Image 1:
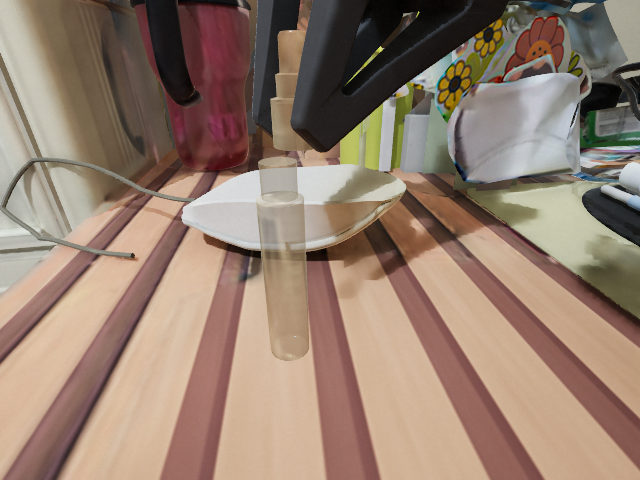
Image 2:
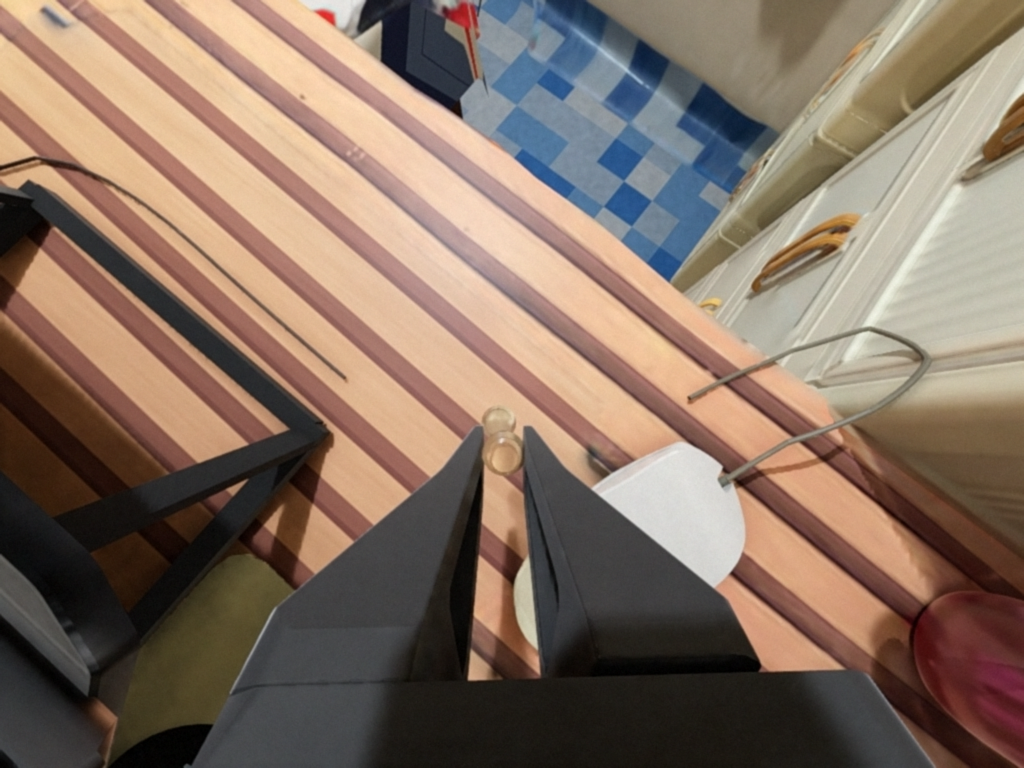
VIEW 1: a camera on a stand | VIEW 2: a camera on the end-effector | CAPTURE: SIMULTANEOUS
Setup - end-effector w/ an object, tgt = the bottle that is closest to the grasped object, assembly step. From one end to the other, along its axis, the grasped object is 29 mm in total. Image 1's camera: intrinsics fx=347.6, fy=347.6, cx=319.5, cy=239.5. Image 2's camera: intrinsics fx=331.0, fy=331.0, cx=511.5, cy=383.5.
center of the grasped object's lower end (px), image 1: x=297, y=146
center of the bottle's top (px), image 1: x=277, y=161
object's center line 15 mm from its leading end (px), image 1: x=295, y=90
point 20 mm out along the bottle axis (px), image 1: x=272, y=81
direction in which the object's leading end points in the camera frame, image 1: [0.01, 0.90, 0.44]
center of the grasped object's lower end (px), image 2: x=503, y=449
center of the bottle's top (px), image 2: x=498, y=422
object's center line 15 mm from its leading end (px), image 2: x=504, y=454
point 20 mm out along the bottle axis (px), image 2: x=496, y=422
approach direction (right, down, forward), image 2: [-0.01, 0.12, 0.99]
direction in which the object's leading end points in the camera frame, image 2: [-0.03, 0.11, 0.99]
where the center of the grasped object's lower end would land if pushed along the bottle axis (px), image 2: x=504, y=449
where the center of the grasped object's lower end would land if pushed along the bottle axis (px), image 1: x=297, y=154

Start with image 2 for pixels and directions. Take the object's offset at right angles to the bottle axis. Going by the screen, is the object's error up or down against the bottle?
The error is down on the screen.

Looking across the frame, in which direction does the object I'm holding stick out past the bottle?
To the right.

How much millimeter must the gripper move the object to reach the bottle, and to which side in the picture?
2.2 mm to the left
